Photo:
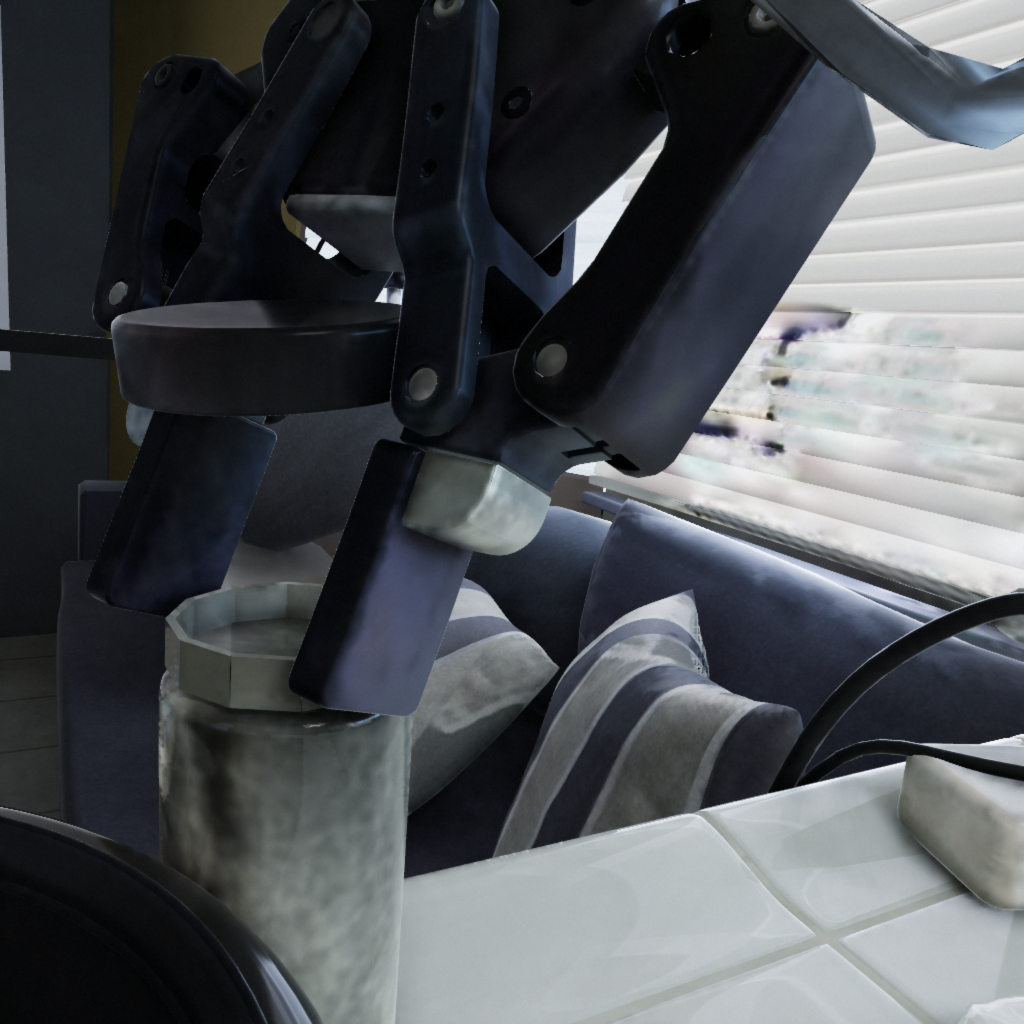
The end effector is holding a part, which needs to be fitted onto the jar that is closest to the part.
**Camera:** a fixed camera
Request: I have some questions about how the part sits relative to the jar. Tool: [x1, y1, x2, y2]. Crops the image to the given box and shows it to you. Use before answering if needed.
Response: [0, 190, 610, 800]
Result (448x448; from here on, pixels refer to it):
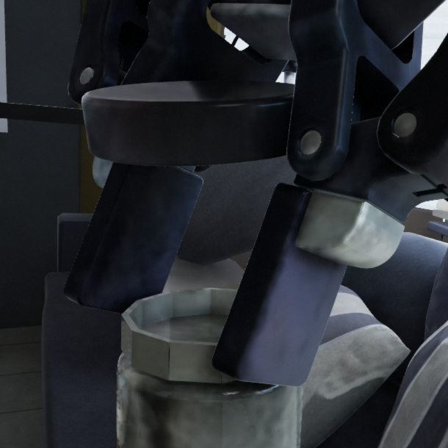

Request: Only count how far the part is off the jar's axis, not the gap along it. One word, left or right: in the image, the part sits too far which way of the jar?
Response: left

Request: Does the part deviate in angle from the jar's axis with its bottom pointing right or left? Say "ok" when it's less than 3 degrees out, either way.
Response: Right

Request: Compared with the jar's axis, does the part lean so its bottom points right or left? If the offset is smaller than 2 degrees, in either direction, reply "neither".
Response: Right

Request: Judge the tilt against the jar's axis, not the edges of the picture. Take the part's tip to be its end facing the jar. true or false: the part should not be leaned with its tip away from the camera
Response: true

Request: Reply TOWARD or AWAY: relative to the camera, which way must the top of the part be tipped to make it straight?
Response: AWAY

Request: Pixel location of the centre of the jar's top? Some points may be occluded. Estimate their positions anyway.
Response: (215, 313)

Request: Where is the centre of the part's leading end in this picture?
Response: (206, 143)

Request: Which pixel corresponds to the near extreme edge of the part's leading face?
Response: (205, 166)

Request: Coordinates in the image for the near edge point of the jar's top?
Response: (215, 345)

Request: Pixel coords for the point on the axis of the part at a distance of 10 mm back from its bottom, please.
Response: (202, 94)

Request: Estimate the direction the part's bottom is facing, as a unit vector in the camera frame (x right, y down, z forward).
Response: [0.00, 0.95, 0.32]

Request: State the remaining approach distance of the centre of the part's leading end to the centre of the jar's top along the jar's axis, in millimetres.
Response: 37.1 mm

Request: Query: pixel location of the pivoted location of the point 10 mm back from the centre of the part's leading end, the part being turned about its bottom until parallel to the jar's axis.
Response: (207, 94)

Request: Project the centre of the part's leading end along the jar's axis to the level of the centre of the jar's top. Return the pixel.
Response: (200, 314)
